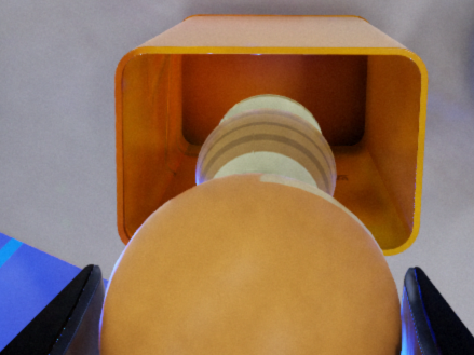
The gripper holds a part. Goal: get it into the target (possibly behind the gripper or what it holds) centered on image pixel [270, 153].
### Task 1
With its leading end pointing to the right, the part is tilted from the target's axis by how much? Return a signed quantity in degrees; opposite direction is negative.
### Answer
0
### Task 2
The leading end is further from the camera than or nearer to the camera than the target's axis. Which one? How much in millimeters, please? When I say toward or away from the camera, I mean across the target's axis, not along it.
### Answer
nearer, 2.5 mm
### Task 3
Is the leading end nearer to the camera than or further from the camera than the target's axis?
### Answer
nearer
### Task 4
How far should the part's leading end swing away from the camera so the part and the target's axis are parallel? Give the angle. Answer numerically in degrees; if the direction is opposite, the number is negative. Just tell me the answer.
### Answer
+3
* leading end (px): x=268, y=147
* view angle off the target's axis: 16 degrees
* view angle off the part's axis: 19 degrees
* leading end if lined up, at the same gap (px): x=270, y=156
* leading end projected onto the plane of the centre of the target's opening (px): x=268, y=145
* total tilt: 3 degrees
